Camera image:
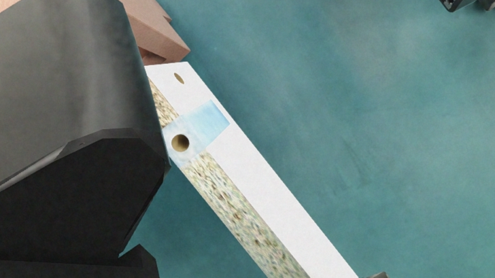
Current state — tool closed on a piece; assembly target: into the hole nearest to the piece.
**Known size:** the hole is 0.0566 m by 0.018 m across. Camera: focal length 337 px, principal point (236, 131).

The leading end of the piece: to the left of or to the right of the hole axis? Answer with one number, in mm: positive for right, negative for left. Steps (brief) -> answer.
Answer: Leading end at (156, 73), hole at (128, 60)
Gap along the axis ≈ 12.8 mm
Pushed straight in, it lands at (140, 53)
Its miss has a component of 14.1 px right
Scale that way ≈ 2.09 px/mm
Offset = 14.1 / 2.09 = 6.7 mm
Final answer: 6.7
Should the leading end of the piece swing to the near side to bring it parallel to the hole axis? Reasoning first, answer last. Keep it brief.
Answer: If it were straight, the piece would be seen about 67° from end-on
It's seen about 78° from end-on
Its back end leans 78 - 67 = 11° to the far side, so its leading end points to the near side
Final answer: no
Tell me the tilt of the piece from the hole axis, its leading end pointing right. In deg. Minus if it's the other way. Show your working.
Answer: Leading end at (156, 73)
50 mm back along its center line: (221, 154)
If it were straight, that would be at (220, 155)
The difference has a component of 1.7 px right
At about 2.11 px/mm, that's 1.7 / 2.11 = 0.8 mm
Its back end leans asin(0.8 / 50) = 1° that way, so its leading end points left
Final answer: -1
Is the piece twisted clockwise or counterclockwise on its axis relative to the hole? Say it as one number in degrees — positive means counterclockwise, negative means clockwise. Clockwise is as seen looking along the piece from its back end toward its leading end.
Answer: 7
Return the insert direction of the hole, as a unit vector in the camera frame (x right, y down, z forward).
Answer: [-0.62, -0.77, 0.13]
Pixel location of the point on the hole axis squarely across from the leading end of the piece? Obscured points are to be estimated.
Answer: (143, 80)
